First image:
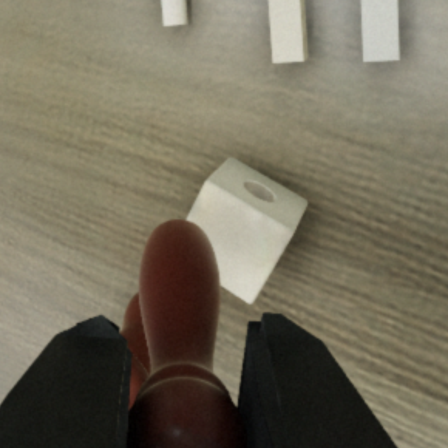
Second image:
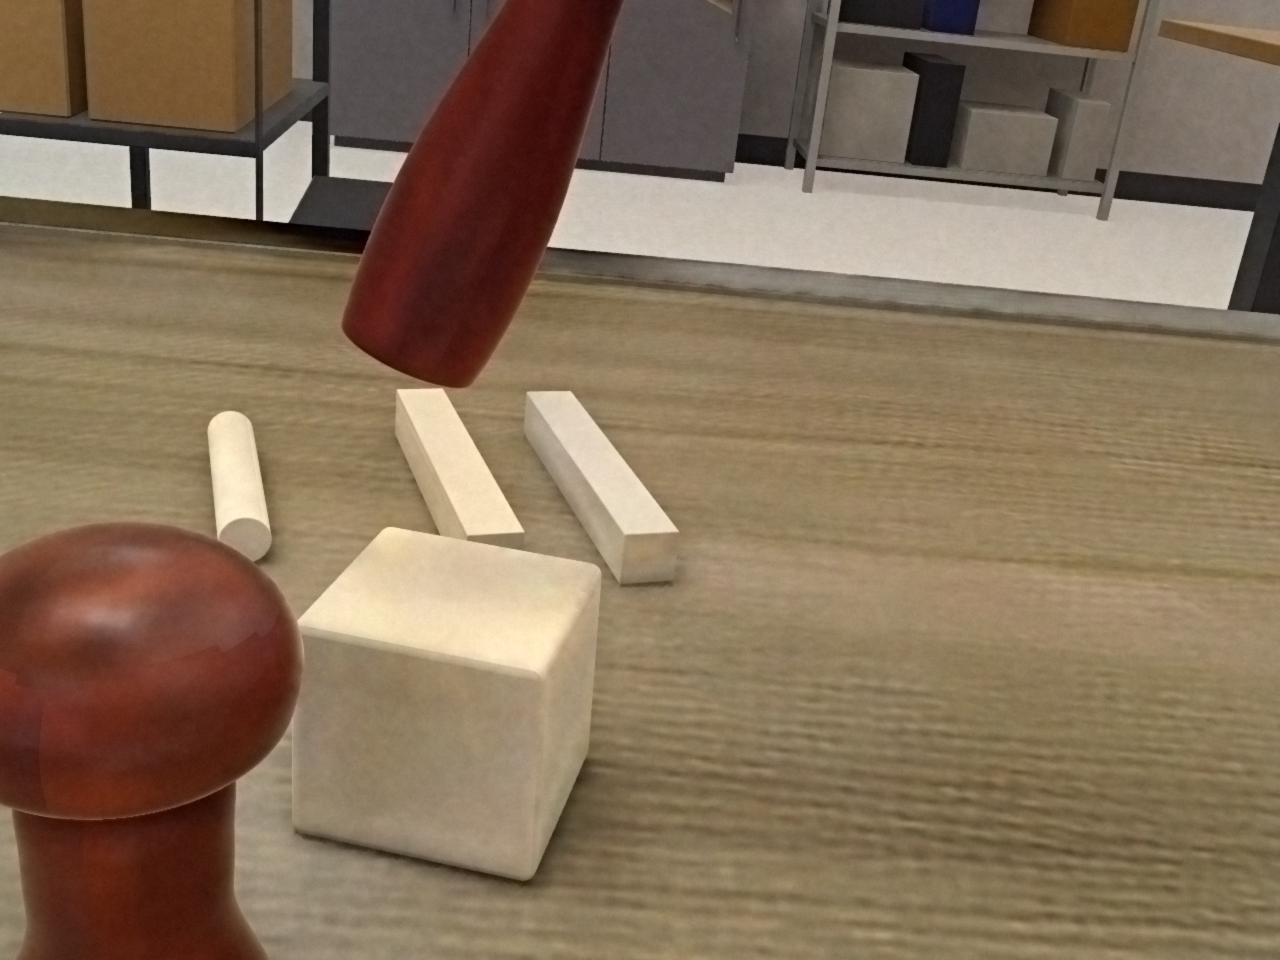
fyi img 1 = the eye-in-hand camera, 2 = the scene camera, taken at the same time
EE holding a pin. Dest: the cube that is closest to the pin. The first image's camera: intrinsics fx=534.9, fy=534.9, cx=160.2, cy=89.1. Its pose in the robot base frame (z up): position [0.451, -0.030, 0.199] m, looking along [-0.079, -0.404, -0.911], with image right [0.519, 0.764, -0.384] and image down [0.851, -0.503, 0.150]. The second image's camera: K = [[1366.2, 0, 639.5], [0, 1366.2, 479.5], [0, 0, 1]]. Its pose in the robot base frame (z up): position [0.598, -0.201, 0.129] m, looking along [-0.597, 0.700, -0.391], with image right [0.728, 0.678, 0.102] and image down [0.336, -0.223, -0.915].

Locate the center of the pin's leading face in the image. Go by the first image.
[178, 248]
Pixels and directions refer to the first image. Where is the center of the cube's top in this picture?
[228, 243]
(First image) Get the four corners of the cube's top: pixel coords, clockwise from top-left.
[205, 180], [294, 233], [251, 307], [168, 253]
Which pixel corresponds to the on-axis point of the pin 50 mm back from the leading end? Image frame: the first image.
[182, 379]
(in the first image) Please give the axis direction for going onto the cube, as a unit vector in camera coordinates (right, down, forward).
[0.38, -0.15, 0.91]
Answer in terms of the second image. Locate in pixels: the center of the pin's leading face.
[406, 356]
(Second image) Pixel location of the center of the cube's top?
[457, 589]
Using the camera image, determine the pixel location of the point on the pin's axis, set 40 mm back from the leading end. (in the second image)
[553, 35]
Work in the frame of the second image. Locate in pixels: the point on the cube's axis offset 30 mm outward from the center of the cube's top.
[470, 351]
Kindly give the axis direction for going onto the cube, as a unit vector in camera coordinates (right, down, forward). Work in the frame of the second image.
[-0.10, 0.91, 0.39]
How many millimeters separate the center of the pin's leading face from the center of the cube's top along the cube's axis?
26.2 mm
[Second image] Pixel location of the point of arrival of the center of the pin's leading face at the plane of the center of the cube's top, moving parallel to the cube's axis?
[399, 556]
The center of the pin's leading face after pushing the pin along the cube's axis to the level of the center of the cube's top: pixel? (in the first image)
[208, 212]
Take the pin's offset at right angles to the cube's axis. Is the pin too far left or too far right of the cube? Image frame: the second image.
left
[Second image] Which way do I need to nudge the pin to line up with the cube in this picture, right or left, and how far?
Right, 7.2 mm
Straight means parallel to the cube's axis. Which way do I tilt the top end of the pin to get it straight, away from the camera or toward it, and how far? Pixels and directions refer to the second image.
Toward the camera, 3.4 degrees
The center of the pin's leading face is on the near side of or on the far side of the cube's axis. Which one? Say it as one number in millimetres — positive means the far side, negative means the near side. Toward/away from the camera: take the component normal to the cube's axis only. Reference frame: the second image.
+8.3
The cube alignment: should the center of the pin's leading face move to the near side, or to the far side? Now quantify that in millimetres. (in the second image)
Near side, 8.3 mm
